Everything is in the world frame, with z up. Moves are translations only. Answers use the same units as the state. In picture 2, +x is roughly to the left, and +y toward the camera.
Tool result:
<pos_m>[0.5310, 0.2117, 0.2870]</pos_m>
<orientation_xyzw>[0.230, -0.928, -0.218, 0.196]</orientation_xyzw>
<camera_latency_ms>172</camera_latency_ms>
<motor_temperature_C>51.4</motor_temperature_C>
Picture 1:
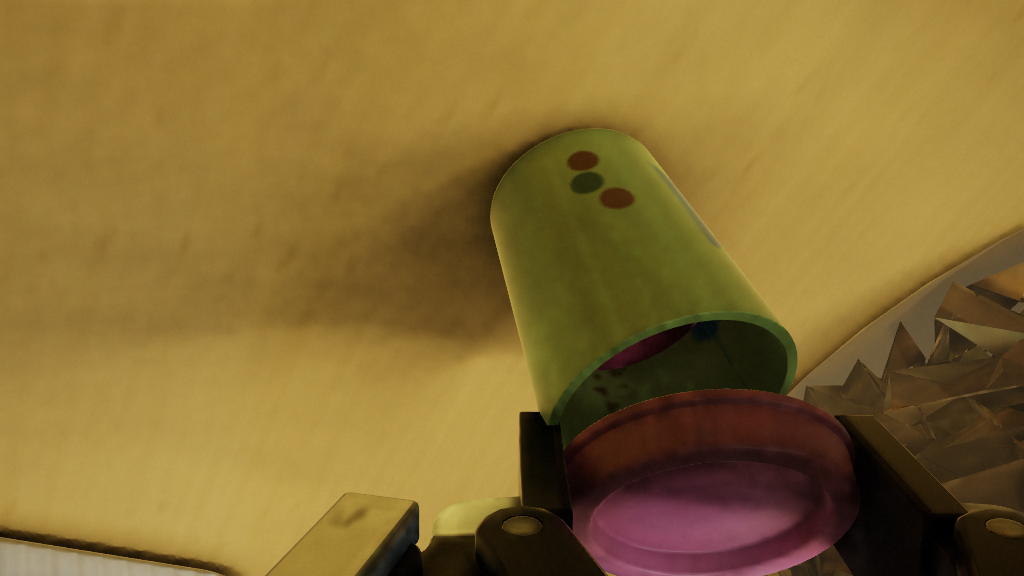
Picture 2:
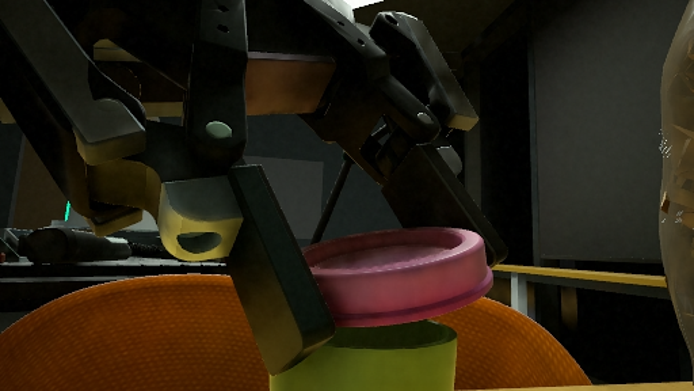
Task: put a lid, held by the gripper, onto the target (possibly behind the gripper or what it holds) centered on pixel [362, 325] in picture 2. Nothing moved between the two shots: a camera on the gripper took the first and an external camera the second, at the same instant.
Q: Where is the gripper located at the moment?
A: [0.5310, 0.2117, 0.2870]

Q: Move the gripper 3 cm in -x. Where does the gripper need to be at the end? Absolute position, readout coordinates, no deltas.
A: [0.5010, 0.2117, 0.2870]
